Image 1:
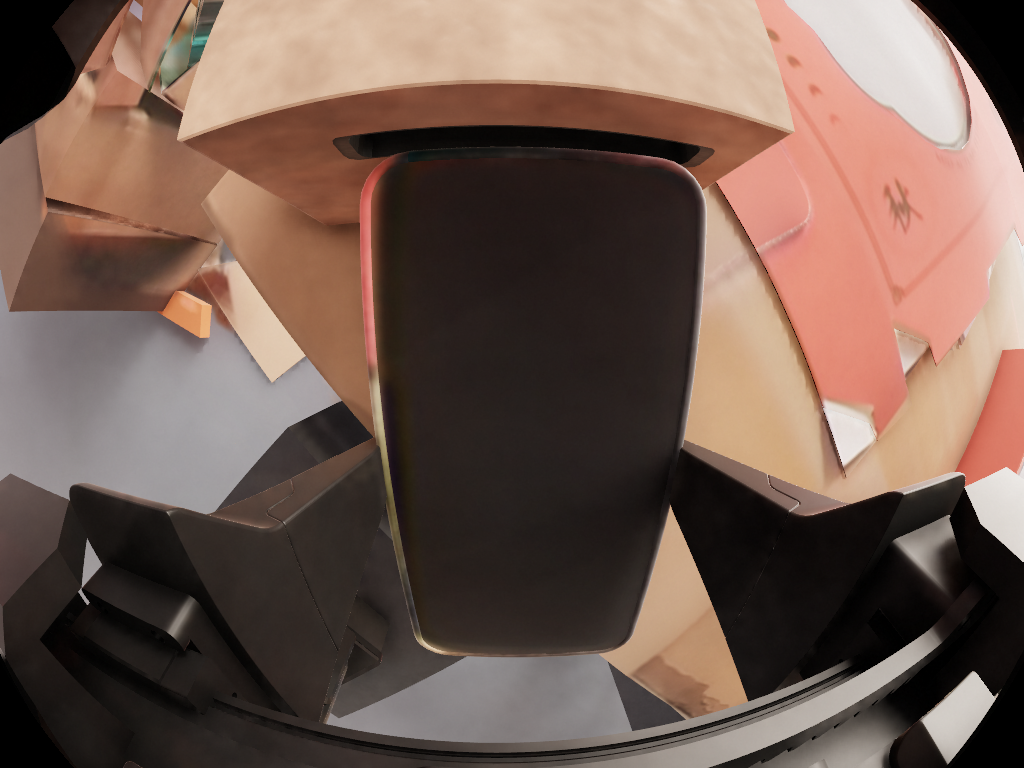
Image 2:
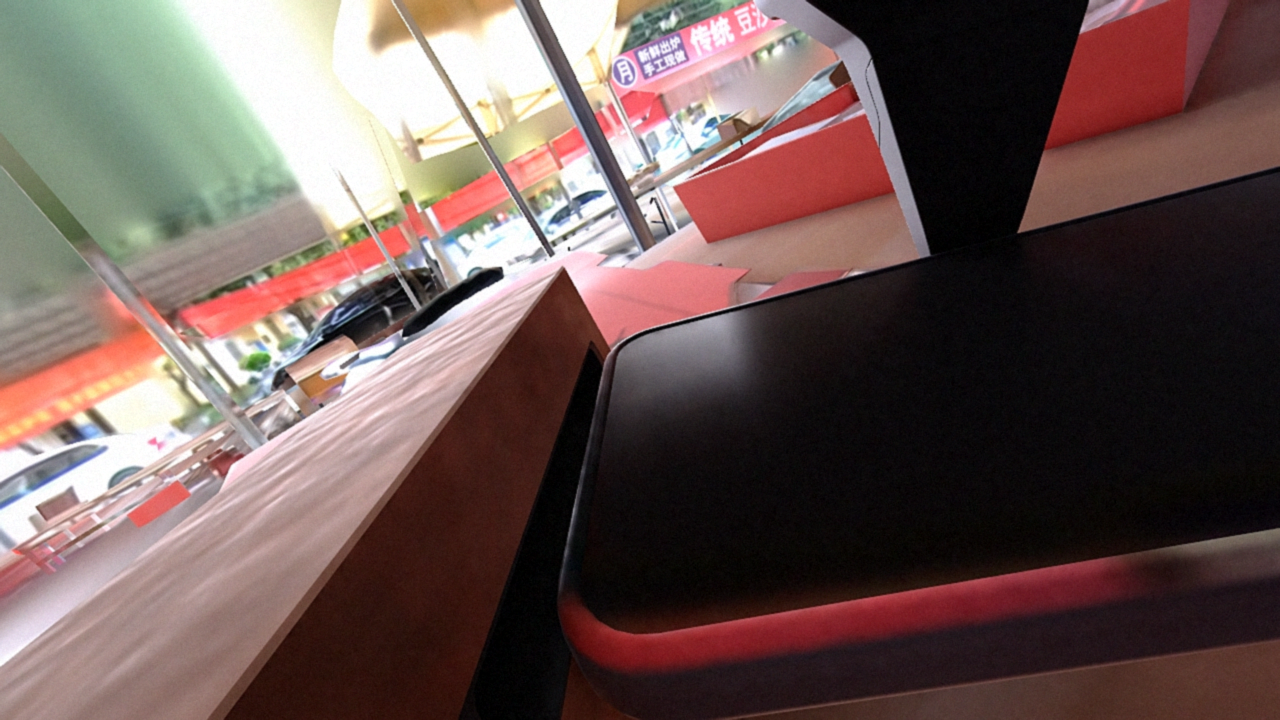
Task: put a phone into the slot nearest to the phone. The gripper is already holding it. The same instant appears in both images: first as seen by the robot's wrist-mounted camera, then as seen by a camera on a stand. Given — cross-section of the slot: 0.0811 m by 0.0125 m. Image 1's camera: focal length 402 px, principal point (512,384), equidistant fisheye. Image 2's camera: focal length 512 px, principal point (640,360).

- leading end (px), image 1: (536,150)
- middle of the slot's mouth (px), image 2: (577,472)
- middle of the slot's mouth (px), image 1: (527,139)
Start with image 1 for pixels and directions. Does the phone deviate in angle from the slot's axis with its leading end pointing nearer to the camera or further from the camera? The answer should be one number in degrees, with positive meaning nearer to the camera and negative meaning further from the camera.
11
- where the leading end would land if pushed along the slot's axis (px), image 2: (579,465)
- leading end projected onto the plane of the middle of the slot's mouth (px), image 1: (536,139)
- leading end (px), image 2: (594,459)
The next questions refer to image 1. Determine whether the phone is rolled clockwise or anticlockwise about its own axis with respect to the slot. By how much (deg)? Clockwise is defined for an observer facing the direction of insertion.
anticlockwise, 2°
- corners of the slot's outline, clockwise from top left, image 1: (344,137), (704,147), (682,166), (362,158)
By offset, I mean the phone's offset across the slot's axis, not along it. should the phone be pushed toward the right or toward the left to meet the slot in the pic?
toward the left
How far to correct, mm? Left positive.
1.8 mm
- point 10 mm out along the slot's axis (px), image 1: (528,178)
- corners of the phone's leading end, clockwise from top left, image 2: (603,348), (617,389), (575,687), (541,621)
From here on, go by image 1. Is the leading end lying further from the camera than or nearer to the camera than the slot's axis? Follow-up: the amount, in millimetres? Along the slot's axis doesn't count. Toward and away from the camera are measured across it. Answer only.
further, 0.2 mm
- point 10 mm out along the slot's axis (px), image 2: (633,449)
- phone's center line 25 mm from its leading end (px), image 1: (535,256)
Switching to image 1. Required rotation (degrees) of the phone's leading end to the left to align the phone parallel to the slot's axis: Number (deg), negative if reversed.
1
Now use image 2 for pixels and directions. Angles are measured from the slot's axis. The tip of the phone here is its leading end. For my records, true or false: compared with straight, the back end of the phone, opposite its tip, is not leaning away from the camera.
False
